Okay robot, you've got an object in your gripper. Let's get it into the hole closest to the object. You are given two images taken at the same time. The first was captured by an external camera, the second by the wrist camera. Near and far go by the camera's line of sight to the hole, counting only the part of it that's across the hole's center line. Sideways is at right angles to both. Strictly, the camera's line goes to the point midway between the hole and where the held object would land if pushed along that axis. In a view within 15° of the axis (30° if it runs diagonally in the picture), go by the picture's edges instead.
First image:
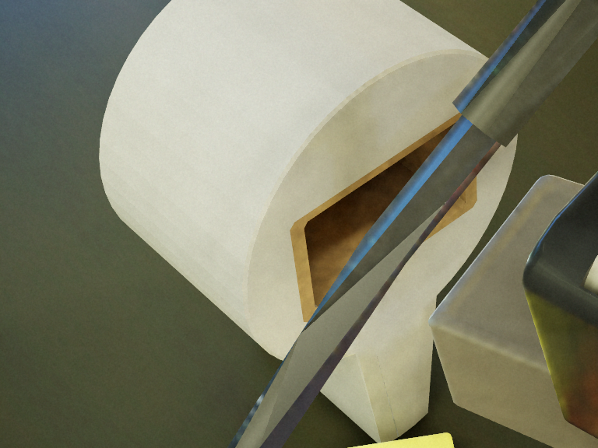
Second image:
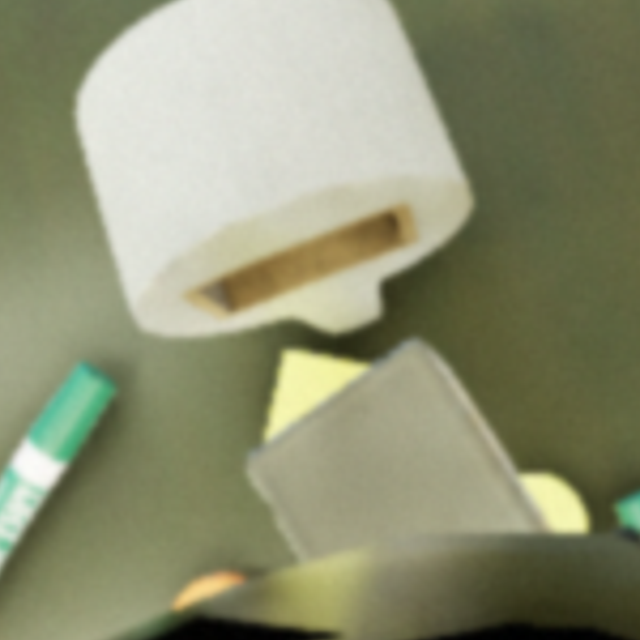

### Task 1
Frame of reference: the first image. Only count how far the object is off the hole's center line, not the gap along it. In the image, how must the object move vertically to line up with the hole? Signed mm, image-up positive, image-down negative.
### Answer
-1.8 mm
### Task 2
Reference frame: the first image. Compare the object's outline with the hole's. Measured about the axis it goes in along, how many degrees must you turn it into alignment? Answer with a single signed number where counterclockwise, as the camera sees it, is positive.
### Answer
-6 degrees
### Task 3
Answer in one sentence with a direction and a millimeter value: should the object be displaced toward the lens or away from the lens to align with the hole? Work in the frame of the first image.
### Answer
It should be displaced 6.1 mm away from the lens.
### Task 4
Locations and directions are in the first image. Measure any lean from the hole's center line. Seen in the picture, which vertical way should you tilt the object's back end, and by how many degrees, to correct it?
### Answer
Down, 15°
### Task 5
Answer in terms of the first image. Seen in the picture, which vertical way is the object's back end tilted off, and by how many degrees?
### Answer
Up, 15°
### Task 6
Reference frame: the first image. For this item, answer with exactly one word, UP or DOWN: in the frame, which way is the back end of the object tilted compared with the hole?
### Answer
UP
